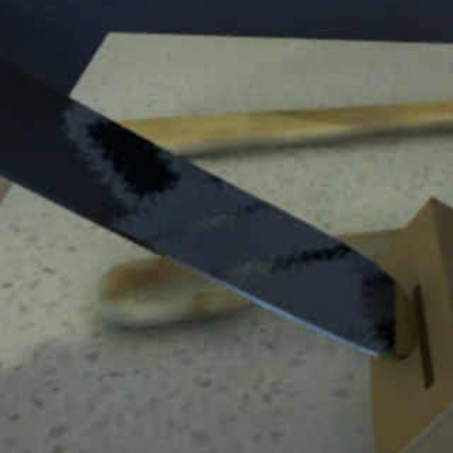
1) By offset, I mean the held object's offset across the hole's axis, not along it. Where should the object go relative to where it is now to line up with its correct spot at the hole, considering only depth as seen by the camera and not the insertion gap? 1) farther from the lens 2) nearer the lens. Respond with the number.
2
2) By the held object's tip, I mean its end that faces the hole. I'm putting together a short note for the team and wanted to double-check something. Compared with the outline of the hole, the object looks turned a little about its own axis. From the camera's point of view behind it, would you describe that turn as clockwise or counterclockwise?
Clockwise
